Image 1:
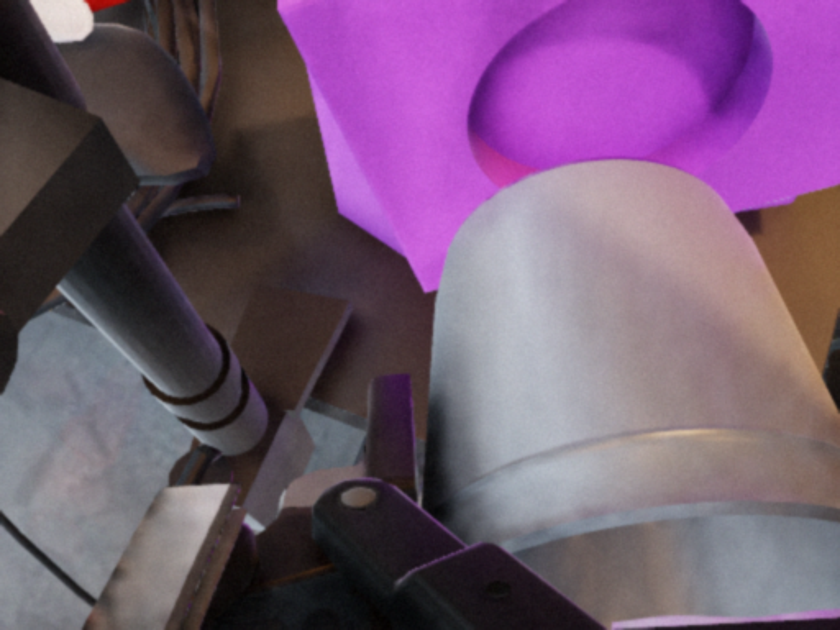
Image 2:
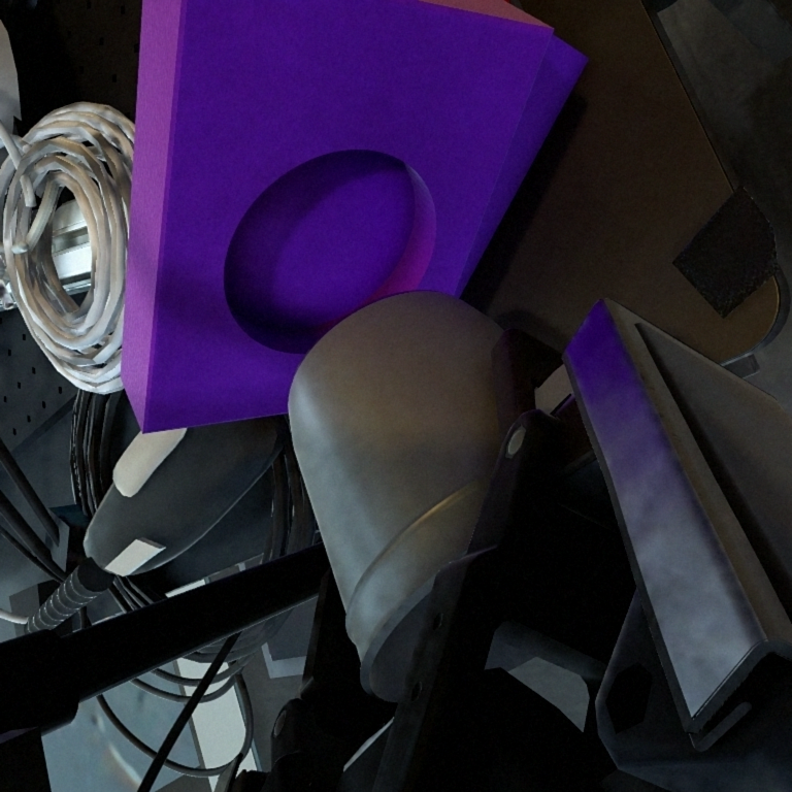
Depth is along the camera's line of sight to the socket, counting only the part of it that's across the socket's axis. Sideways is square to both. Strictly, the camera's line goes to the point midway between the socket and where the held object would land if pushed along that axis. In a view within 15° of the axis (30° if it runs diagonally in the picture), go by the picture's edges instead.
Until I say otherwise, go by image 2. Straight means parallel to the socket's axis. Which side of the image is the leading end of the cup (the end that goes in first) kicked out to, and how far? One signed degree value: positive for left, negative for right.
-3.5°

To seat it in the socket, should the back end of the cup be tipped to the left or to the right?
right

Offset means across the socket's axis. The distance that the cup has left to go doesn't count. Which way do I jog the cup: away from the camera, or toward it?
toward

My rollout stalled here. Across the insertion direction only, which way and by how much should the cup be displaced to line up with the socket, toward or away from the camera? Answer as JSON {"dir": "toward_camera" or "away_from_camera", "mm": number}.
{"dir": "toward_camera", "mm": 12}

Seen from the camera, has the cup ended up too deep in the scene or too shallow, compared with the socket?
Too deep

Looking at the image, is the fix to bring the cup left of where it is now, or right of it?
The fix is to bring it right.

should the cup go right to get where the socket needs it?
yes
